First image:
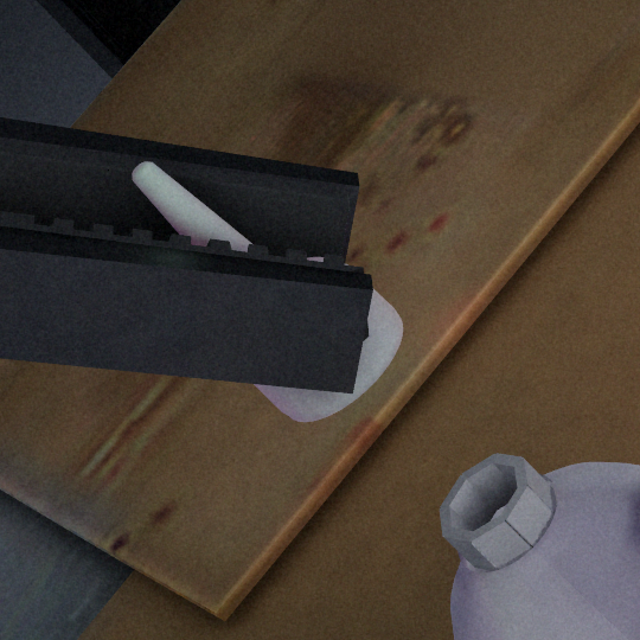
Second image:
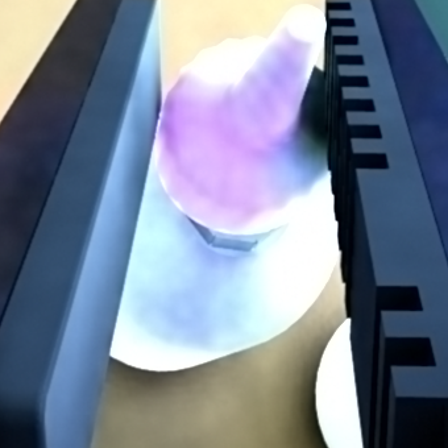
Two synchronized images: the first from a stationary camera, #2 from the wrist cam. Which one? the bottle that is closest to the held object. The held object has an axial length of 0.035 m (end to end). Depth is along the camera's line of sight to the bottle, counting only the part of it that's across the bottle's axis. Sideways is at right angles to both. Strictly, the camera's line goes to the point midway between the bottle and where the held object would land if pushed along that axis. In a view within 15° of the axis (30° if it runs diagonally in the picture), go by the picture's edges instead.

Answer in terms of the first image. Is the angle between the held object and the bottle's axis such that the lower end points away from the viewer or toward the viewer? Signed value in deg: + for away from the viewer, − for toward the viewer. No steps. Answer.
1

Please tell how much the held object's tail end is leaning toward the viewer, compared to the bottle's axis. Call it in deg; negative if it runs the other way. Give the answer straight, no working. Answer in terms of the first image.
1

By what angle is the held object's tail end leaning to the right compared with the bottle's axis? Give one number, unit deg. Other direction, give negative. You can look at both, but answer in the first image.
-1

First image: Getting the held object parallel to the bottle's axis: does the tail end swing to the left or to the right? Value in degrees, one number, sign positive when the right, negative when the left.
1

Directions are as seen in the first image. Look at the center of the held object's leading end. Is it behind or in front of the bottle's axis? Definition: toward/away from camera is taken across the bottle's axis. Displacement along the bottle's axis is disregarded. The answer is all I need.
Behind

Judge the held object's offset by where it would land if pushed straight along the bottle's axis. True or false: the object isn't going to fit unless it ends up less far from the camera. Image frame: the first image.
True
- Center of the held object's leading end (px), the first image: [347, 368]
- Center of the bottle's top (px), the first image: [482, 496]
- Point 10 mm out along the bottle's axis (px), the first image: [431, 443]
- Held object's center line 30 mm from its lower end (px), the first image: [171, 195]
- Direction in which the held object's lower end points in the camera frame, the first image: [0.56, 0.61, 0.57]
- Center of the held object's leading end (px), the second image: [238, 150]
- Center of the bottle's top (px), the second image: [241, 188]
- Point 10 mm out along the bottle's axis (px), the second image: [250, 167]
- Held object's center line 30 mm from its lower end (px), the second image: [287, 45]
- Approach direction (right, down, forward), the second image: [-0.10, 0.40, 0.91]
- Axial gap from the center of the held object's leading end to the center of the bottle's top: 22.8 mm
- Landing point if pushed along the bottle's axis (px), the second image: [218, 201]
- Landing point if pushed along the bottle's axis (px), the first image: [467, 490]
